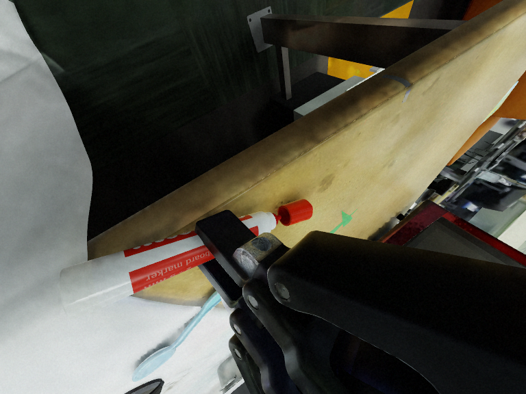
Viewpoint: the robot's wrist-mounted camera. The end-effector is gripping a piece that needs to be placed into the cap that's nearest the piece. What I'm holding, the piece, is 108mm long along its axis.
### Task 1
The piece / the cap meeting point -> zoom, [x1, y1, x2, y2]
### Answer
[230, 160, 330, 260]
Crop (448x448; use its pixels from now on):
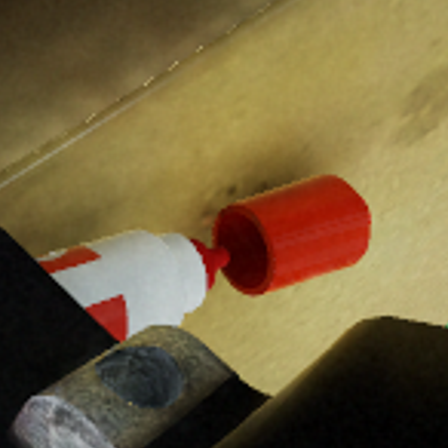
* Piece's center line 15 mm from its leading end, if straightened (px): [147, 280]
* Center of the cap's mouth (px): [241, 250]
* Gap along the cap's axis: 7.3 mm
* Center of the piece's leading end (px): [222, 255]
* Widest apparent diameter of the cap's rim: 79 px
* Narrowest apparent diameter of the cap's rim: 48 px

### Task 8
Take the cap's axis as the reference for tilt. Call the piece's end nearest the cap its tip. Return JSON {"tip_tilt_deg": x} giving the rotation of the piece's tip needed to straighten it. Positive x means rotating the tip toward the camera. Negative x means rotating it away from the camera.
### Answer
{"tip_tilt_deg": 6.7}

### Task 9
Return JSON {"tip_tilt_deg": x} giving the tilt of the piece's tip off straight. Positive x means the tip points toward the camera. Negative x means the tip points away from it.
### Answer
{"tip_tilt_deg": -6.7}
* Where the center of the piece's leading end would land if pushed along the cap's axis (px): [255, 244]

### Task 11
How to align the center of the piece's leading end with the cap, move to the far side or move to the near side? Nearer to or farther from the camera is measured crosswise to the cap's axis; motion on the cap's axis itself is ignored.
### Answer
Far side
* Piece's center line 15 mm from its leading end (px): [153, 280]

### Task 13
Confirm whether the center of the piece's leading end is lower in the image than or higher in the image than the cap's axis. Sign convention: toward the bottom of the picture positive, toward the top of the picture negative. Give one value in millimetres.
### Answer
-0.2
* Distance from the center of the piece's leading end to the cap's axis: 4.2 mm
